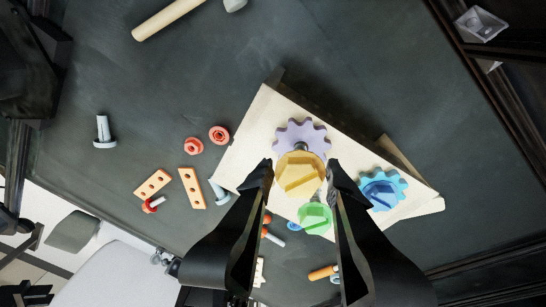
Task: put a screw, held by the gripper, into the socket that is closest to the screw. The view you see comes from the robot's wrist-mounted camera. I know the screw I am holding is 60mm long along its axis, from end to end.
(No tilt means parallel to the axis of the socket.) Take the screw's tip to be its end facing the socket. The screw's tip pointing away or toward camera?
away

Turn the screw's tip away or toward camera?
toward

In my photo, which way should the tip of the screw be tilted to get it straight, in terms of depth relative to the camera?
Toward the camera
